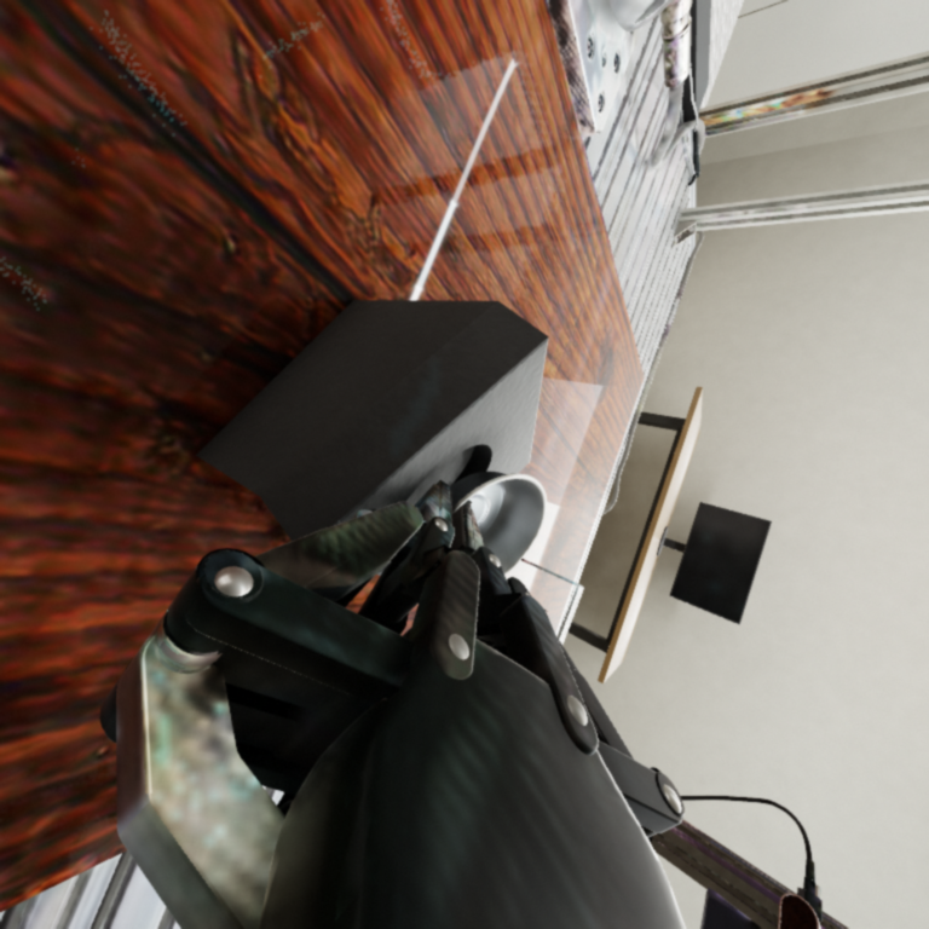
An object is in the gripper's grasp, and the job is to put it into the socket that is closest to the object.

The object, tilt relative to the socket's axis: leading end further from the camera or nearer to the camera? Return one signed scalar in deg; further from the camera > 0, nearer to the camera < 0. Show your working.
If it were straight, the object would be seen about 76° from end-on
It's seen about 53° from end-on
Its tail end leans 76 - 53 = 23° nearer to the camera, so its leading end points further from the camera
=> +23
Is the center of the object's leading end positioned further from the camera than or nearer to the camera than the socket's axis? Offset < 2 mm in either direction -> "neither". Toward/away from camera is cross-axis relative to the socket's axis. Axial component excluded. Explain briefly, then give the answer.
Leading end at [465, 515], socket at [444, 495]
Gap along the axis ≈ 12.4 mm
Pushed straight in, it lands at [450, 499]
Its miss has a component of 6.7 px further from the camera
Scale that way ≈ 0.58 px/mm
Offset = 6.7 / 0.58 = 11.6 mm
=> further
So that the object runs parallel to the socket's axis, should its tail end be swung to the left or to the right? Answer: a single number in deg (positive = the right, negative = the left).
0
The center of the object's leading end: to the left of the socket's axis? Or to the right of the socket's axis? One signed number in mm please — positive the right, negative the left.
+0.7
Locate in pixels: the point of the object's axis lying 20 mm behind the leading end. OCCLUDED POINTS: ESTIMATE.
[488, 538]
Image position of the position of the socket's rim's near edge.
[427, 477]
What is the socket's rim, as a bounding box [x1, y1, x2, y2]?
[390, 444, 492, 543]
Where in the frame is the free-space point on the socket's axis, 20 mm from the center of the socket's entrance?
[471, 523]
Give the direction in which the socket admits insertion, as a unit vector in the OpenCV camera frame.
[-0.68, -0.65, 0.34]
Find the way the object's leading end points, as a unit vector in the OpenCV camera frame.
[-0.55, -0.49, 0.68]
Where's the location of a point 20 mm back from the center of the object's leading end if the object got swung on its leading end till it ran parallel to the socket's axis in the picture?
[492, 542]
